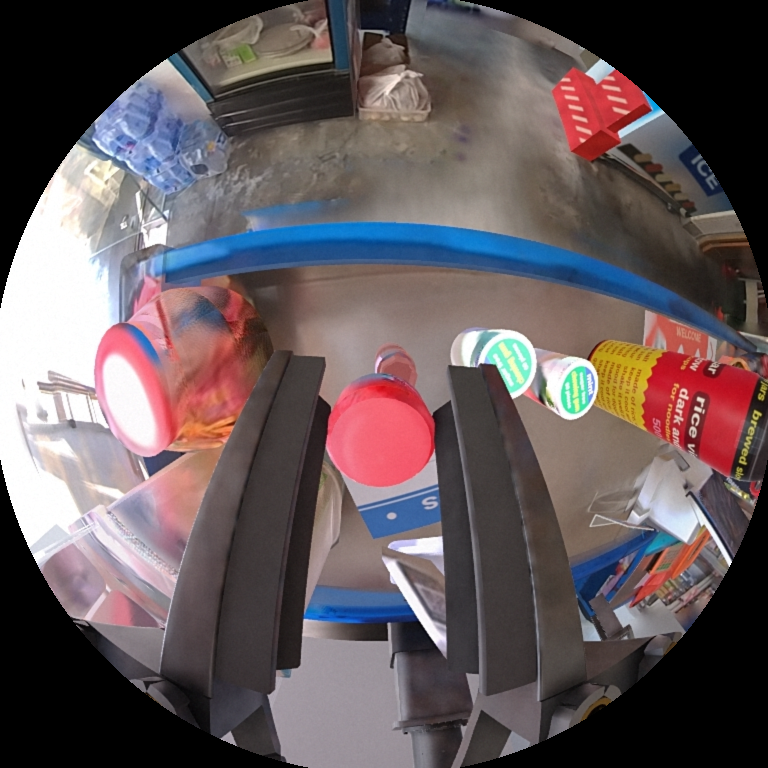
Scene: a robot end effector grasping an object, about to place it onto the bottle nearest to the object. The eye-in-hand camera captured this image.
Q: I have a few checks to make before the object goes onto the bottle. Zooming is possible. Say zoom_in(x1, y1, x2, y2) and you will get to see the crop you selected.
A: zoom_in(320, 310, 490, 480)
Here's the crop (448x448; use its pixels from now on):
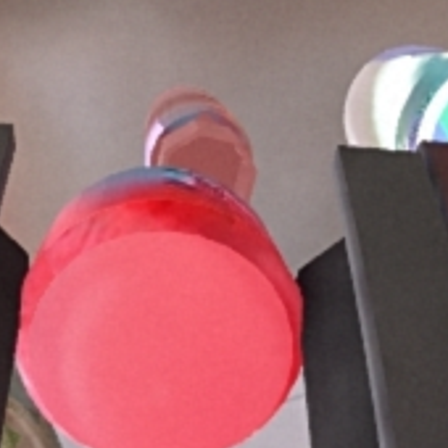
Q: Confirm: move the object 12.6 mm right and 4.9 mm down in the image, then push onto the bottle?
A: Yes. It's already straight, so go ahead.
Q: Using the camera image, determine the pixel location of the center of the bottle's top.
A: (207, 179)
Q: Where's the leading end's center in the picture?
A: (158, 284)
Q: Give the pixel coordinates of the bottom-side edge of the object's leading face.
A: (158, 390)
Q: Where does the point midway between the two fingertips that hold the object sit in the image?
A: (168, 217)
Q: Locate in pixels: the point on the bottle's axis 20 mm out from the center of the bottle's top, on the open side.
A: (215, 200)
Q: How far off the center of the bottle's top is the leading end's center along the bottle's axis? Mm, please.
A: Can't tell exactly when looking along the axis: about 66 to 84 mm. A look from the side would help.
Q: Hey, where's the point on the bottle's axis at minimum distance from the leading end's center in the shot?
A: (261, 320)
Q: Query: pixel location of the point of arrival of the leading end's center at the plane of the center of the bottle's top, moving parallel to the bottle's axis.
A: (152, 159)
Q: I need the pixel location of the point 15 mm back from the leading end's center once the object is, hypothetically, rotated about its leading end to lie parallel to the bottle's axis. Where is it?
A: (160, 337)
